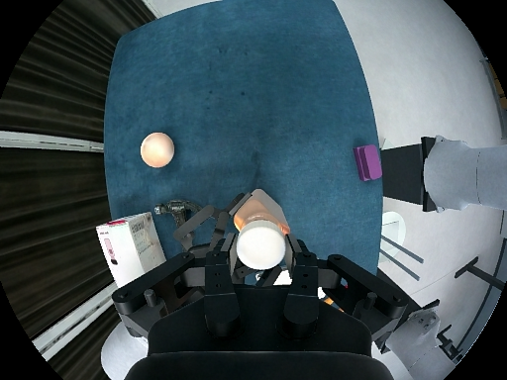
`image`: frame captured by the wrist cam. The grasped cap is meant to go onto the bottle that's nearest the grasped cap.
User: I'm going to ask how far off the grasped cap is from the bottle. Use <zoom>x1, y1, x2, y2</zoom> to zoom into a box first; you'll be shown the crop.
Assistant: <zoom>210, 190, 310, 290</zoom>
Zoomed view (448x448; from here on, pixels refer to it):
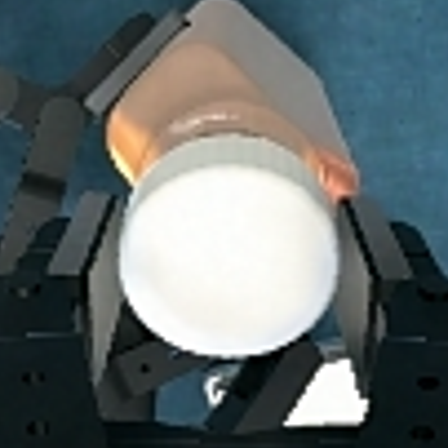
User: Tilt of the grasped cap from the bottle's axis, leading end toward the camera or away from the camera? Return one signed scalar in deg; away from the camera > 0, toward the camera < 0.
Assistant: -8
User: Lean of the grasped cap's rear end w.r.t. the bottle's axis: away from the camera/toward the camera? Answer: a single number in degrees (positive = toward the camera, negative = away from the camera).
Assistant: -8
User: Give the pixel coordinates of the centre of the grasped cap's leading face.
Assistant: (229, 230)
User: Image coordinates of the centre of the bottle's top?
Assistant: (229, 210)
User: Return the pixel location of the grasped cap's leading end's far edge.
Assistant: (222, 315)
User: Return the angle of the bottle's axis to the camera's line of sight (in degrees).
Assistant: 20 degrees
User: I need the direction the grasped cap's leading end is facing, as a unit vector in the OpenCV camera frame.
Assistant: [0.04, -0.23, 0.97]
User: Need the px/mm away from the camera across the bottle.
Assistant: 4.5
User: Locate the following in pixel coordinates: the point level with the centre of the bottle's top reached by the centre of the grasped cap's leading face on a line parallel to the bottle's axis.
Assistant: (231, 212)
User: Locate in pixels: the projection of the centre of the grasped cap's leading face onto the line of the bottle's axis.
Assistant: (228, 228)
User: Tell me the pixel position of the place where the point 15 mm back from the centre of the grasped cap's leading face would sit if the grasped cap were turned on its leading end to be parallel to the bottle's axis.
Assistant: (227, 260)
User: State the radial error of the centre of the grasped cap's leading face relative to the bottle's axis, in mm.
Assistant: 0.4 mm
